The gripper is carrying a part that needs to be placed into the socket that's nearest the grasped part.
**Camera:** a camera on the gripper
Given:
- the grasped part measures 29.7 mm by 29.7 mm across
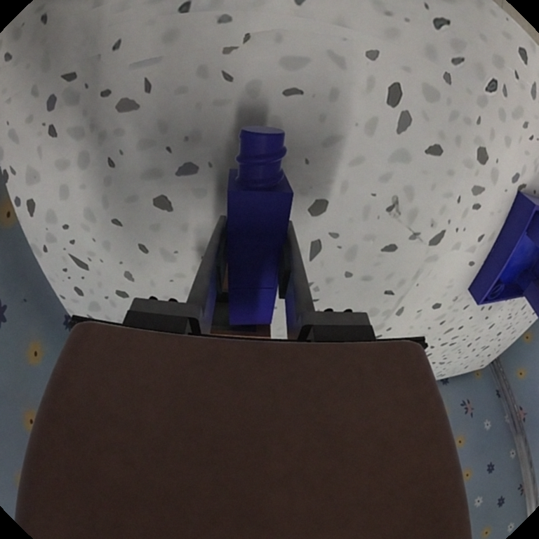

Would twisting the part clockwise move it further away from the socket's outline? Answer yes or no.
No

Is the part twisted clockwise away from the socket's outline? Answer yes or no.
No

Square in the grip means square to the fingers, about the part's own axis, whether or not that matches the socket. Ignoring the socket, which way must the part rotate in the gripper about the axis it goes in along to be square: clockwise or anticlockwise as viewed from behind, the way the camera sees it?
clockwise

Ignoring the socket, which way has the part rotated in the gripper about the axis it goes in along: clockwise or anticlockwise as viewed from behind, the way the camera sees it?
anticlockwise

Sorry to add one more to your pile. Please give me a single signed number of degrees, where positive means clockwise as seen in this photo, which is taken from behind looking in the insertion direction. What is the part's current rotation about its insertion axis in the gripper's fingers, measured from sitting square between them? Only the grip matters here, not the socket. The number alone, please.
-6

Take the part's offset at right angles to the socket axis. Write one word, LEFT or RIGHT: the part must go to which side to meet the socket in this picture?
LEFT

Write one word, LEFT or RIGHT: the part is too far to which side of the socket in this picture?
RIGHT
